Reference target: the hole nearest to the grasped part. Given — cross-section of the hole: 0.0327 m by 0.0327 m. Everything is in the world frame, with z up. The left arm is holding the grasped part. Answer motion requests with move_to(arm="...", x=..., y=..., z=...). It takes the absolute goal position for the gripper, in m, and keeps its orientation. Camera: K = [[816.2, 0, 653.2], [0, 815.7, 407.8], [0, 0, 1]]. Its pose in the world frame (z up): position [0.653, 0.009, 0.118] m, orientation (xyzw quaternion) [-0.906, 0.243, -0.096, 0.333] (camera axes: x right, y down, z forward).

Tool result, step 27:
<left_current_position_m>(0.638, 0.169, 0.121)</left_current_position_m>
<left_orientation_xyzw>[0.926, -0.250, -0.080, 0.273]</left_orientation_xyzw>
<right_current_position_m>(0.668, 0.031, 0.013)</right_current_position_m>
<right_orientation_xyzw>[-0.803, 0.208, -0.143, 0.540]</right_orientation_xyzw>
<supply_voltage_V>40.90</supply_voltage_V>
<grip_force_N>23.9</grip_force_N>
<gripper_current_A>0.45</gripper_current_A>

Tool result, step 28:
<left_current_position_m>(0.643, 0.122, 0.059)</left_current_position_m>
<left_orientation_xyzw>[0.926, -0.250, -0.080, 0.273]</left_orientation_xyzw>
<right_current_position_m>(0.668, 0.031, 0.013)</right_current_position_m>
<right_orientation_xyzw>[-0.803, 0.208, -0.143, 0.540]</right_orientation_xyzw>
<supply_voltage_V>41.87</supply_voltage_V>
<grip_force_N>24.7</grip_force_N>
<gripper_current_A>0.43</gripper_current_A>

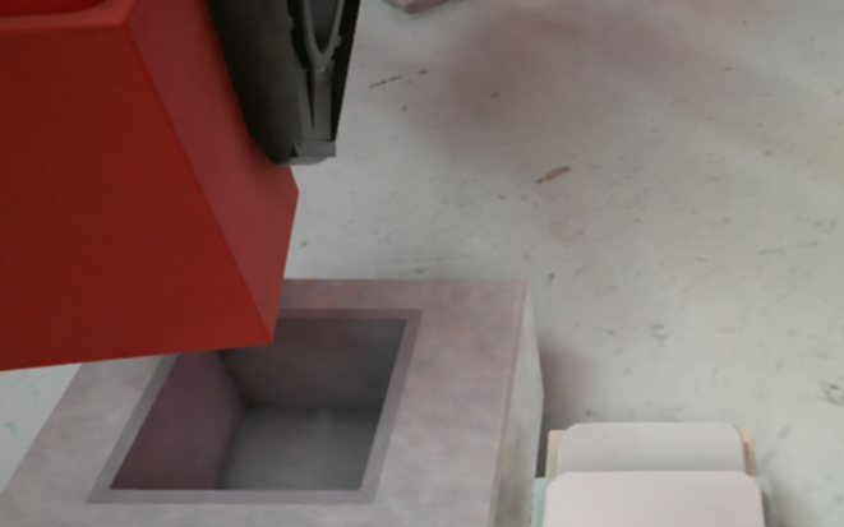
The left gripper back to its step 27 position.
move_to(arm="left", x=0.638, y=0.169, z=0.121)
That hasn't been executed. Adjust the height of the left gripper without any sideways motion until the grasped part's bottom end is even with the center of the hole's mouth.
move_to(arm="left", x=0.643, y=0.122, z=0.040)
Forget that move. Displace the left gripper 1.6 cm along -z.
move_to(arm="left", x=0.643, y=0.122, z=0.043)
